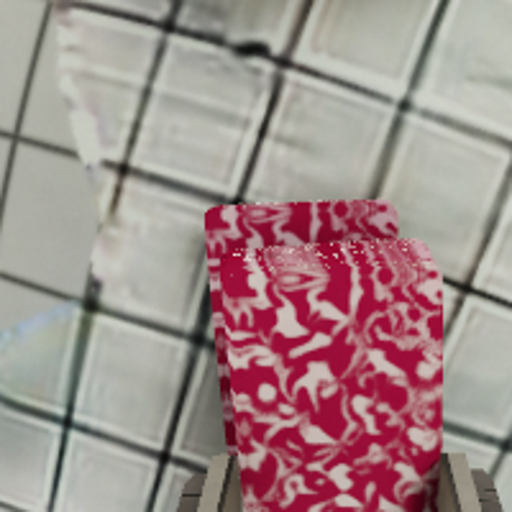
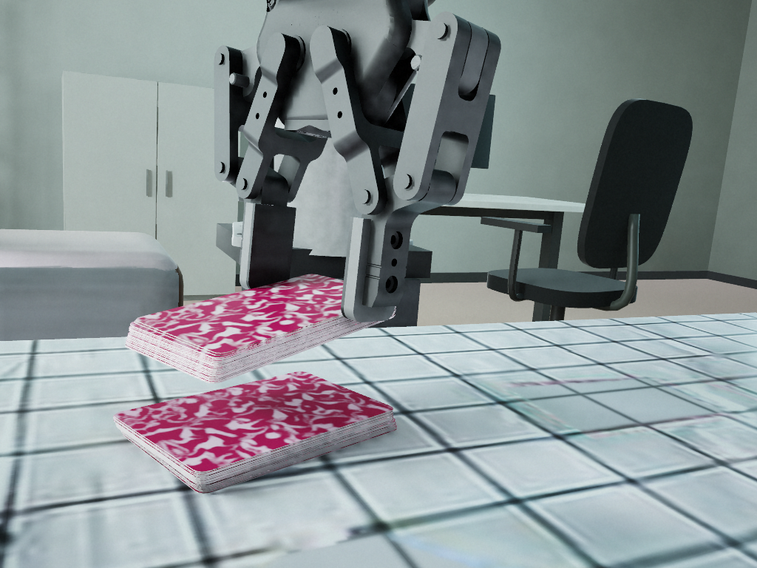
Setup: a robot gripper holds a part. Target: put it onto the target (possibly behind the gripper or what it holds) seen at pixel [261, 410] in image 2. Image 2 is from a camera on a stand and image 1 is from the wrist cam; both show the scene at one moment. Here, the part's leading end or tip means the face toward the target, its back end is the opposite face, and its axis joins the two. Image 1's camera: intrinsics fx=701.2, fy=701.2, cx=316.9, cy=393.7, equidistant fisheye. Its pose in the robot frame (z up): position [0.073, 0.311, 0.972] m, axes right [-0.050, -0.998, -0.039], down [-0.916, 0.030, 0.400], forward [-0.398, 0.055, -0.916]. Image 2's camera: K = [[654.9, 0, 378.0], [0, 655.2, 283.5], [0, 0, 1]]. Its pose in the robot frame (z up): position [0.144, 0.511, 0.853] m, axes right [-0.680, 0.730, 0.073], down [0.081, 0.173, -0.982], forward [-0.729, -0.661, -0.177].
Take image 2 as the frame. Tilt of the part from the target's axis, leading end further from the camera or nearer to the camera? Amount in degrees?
4° further
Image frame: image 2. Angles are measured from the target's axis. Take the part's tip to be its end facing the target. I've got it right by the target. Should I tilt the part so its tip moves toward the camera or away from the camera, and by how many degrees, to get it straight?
Tip toward the camera, 4°
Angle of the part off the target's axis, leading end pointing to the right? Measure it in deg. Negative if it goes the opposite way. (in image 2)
6
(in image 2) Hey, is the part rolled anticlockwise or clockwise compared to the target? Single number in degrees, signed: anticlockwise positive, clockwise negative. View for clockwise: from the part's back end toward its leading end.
1
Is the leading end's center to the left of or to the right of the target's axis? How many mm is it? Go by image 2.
0.8 mm right
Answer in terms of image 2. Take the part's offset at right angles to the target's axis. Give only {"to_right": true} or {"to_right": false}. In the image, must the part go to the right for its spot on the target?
{"to_right": false}
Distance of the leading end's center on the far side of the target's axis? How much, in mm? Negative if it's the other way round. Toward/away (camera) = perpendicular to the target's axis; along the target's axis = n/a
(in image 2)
12.5
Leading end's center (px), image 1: (333, 397)
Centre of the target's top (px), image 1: (304, 339)
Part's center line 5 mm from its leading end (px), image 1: (333, 403)
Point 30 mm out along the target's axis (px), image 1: (298, 374)
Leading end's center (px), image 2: (267, 329)
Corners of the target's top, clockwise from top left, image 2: (108, 413), (301, 369), (398, 408), (199, 474)
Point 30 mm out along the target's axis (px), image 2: (264, 332)
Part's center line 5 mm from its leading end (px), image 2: (266, 317)
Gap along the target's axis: 27.9 mm
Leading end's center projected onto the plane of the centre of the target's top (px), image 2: (264, 398)
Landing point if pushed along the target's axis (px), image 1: (334, 363)
